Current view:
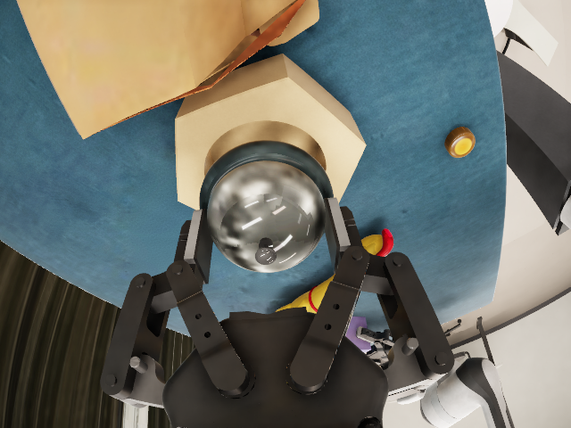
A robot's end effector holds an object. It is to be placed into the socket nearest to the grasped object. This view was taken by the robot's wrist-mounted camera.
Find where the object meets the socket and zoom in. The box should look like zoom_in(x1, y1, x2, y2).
zoom_in(160, 70, 430, 340)
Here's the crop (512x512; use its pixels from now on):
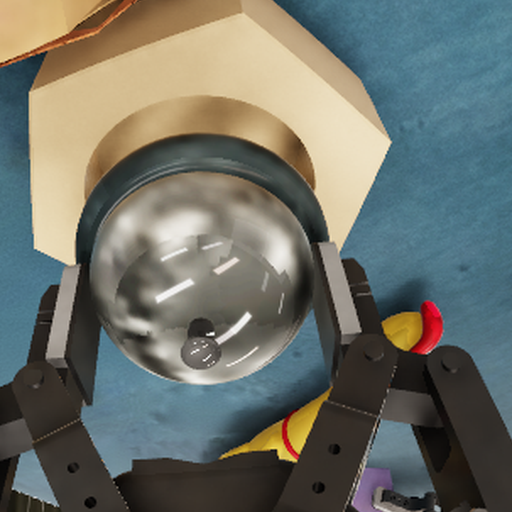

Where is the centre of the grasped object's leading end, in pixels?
[202, 256]

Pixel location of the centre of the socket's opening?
[200, 196]

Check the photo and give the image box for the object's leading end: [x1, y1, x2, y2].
[77, 131, 327, 358]

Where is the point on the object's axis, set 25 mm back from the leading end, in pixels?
[201, 296]

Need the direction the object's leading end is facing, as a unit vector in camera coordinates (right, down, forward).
[-0.05, -0.48, 0.88]

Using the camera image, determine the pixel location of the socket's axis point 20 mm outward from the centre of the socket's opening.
[201, 236]

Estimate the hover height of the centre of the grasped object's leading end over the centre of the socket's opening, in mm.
29

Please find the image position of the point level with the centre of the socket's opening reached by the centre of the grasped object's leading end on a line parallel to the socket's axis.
[200, 196]

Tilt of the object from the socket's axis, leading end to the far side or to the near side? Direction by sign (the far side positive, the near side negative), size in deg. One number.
19.3
